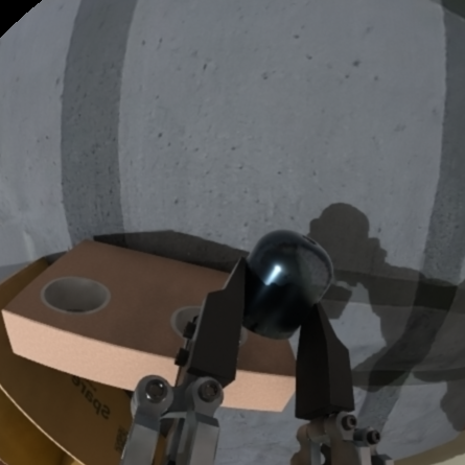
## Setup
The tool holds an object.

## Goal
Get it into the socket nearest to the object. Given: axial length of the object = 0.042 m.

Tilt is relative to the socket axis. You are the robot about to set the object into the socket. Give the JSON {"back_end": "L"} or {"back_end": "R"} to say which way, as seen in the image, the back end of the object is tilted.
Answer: {"back_end": "R"}
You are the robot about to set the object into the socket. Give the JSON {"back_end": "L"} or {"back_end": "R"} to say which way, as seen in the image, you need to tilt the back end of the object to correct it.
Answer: {"back_end": "L"}
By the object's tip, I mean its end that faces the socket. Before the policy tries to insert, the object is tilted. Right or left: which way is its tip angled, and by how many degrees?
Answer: Left, 10 degrees
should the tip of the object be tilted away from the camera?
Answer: no
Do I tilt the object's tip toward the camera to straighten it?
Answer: Yes.
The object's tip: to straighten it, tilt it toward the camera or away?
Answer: Toward, by 2°.
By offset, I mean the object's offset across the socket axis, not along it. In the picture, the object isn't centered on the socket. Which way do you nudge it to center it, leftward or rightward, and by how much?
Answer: Leftward, 22.2 mm
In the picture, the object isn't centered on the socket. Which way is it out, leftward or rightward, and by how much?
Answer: Rightward, 22.2 mm
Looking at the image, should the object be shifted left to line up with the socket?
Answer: Yes
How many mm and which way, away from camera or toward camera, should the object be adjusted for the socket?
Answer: 8.0 mm away from the camera.
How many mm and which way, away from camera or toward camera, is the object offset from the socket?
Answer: 8.0 mm toward the camera.
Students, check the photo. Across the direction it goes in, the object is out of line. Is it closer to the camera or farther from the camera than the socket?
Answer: Closer
